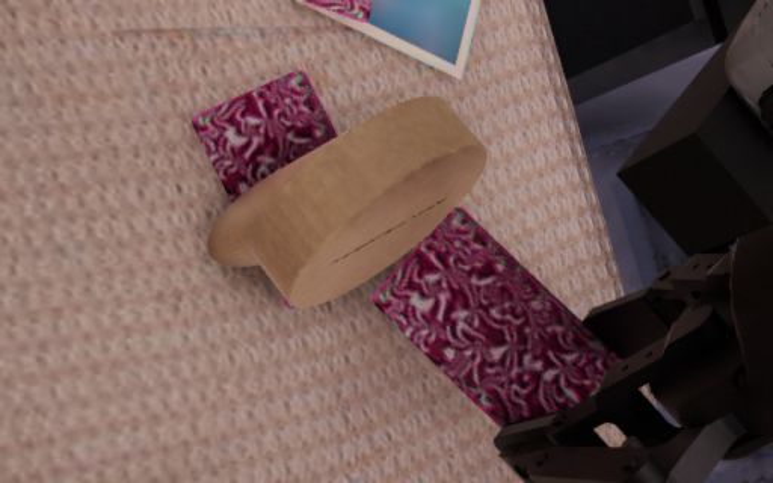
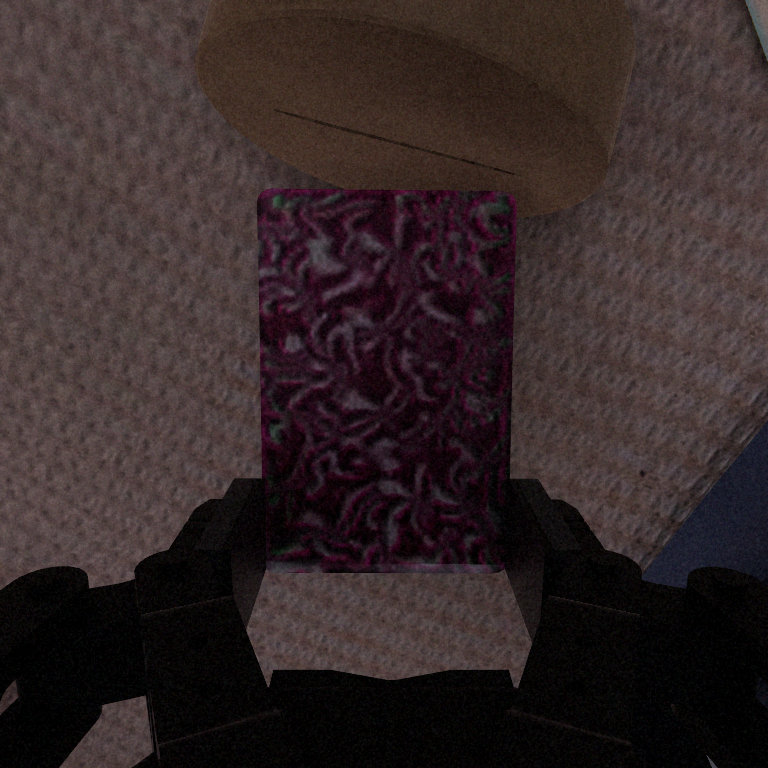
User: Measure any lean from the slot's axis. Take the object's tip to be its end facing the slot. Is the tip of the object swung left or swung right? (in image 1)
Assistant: It's swung left.
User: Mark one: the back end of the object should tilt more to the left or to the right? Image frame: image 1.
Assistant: left
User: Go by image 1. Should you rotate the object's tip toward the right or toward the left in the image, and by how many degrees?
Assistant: Toward the right, 8°
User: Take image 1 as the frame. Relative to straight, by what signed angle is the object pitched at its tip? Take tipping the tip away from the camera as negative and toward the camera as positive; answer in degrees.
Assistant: +14°
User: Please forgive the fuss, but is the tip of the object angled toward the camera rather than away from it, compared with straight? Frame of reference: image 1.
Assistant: Yes
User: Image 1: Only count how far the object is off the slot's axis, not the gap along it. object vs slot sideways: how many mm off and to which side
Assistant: 3 mm, right
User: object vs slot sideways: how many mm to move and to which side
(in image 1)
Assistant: 3 mm, left
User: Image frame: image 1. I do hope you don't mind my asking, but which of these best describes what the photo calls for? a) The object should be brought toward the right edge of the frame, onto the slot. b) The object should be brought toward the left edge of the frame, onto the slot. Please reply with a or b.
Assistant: b
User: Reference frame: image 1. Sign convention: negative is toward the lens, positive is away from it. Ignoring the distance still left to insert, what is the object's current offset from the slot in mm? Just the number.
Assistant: -4
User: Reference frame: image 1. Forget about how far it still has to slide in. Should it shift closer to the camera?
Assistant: No
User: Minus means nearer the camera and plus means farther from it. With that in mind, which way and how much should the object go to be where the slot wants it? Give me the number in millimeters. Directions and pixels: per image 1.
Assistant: +4 mm
